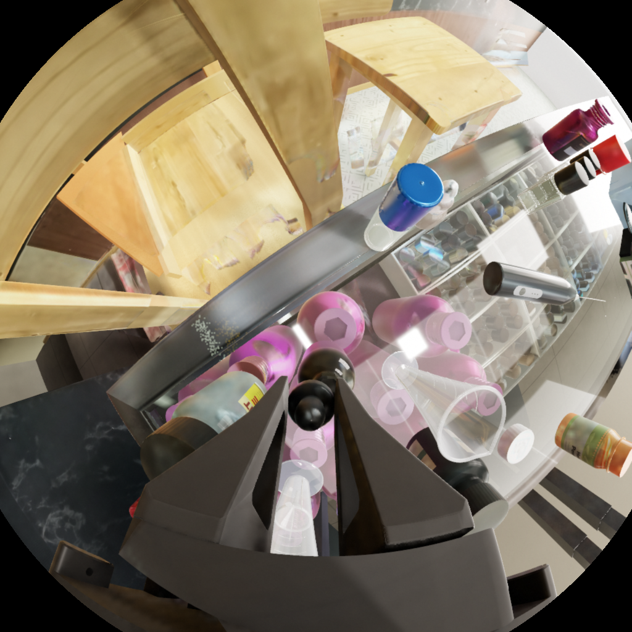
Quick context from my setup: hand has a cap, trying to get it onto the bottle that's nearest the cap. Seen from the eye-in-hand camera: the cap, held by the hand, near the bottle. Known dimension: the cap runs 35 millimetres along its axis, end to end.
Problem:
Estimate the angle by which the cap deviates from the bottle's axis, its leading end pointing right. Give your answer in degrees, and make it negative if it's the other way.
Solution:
-0.4

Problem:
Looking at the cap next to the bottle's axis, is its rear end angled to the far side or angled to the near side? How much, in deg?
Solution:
8.7° to the near side

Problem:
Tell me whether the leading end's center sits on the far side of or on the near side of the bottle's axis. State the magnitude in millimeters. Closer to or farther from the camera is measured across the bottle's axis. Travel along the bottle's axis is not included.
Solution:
3.9 mm to the far side

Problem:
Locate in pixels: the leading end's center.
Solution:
(311, 401)

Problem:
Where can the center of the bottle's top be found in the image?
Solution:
(327, 391)

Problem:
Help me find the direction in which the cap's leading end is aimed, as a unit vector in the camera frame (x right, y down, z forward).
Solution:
[0.01, 0.13, 0.99]

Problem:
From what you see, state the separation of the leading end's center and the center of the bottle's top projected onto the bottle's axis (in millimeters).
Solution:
4.0

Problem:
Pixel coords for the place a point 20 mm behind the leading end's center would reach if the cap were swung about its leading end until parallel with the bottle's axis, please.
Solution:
(310, 417)

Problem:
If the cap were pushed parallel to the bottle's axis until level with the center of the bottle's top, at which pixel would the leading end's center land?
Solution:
(311, 398)
